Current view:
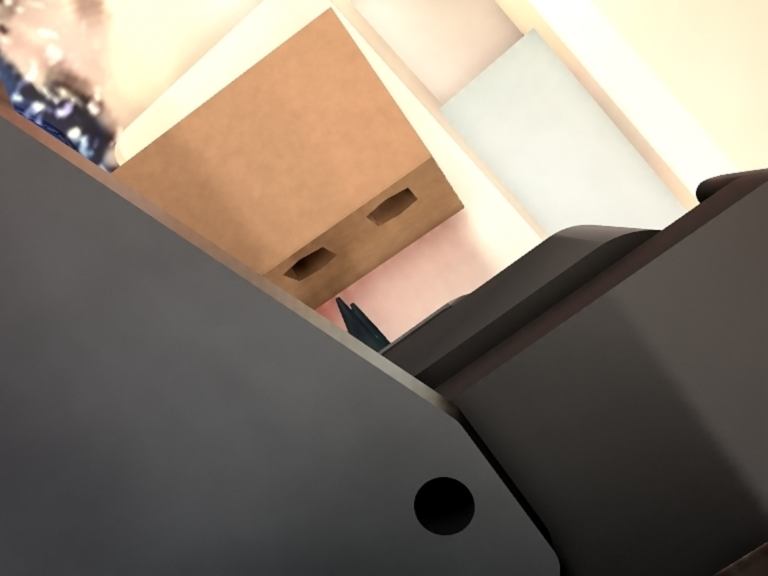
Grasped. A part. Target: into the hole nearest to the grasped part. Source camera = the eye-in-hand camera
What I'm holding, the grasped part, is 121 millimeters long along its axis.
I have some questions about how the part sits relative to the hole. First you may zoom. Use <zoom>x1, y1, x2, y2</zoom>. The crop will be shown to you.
<zoom>250, 170, 430, 350</zoom>
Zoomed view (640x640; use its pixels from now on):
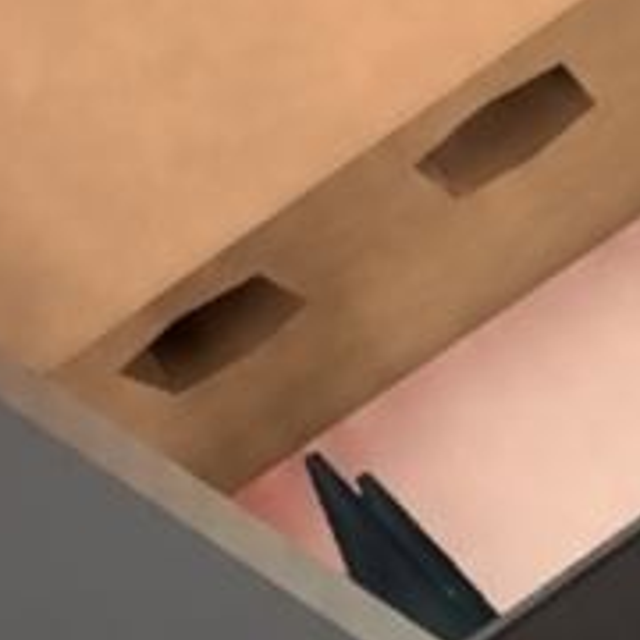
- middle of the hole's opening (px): (215, 336)
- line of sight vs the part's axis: 75 degrees
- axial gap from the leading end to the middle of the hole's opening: 12.1 mm
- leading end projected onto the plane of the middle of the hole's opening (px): (239, 304)
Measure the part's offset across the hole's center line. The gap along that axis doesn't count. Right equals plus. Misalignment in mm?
2.3 mm
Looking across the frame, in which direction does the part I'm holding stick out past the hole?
To the right.
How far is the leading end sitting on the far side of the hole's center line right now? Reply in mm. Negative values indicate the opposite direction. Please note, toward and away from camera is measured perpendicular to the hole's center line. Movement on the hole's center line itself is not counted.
-2.9
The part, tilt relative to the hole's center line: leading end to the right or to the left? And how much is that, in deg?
1 degree left
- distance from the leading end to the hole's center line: 3.8 mm
